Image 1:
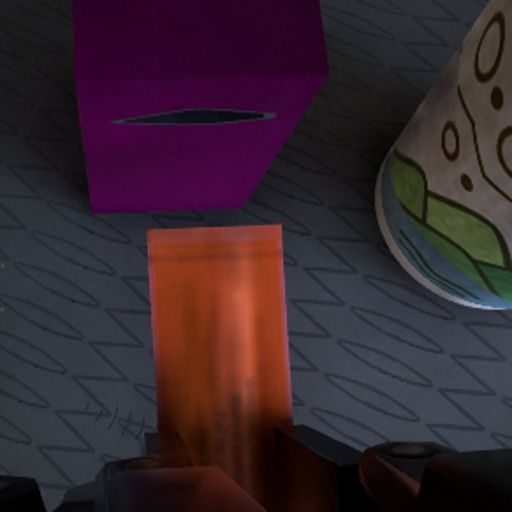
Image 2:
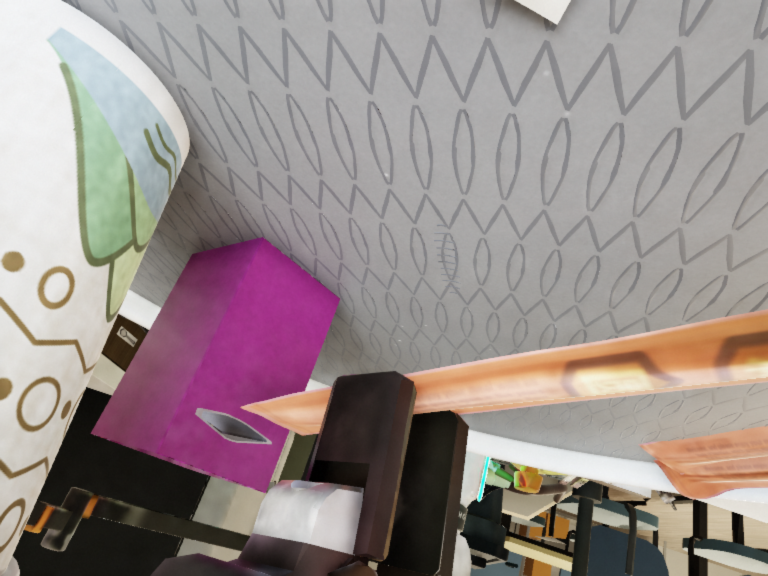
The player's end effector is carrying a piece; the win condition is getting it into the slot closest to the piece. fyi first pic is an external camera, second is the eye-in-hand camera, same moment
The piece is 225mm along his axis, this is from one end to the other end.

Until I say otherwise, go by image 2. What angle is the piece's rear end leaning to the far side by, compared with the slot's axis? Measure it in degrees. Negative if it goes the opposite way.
+2.1

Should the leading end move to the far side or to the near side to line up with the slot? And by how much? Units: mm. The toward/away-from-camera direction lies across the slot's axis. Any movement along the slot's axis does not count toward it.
2.1 mm to the far side

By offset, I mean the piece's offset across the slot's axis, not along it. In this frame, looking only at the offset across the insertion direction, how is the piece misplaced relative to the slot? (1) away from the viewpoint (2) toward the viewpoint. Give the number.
2

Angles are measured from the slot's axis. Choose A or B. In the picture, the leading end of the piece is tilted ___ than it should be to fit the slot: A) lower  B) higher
A

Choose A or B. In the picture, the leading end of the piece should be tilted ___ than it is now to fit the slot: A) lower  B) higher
B

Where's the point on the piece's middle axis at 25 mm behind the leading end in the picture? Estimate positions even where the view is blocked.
x=332, y=412

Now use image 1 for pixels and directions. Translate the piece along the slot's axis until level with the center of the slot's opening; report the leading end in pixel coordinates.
x=205, y=125

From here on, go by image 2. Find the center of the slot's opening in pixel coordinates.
x=235, y=430

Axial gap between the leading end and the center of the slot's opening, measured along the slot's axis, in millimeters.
21.2 mm

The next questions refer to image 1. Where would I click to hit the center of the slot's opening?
x=193, y=117

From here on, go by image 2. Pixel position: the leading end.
x=272, y=421

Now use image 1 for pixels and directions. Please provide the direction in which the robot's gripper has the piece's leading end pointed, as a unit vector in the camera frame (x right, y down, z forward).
[-0.05, -1.00, 0.06]

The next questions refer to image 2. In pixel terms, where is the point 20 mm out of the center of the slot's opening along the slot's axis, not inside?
x=271, y=437

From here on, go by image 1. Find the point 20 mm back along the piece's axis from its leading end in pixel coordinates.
x=219, y=330

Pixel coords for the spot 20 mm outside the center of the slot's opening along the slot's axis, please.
x=201, y=215

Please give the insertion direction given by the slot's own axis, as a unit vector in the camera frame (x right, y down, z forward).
[-0.05, -0.97, 0.26]

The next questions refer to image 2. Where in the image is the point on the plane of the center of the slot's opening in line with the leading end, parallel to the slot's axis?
x=233, y=415

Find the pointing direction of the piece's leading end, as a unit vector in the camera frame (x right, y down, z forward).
[-0.80, 0.25, 0.55]

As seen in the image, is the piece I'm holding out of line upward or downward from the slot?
upward

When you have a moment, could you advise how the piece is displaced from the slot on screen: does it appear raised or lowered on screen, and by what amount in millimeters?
Raised, 4.6 mm

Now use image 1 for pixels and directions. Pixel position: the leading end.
x=214, y=226

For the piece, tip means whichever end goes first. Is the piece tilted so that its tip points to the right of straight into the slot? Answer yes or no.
yes

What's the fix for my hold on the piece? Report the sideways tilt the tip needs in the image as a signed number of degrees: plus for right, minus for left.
-1.5°
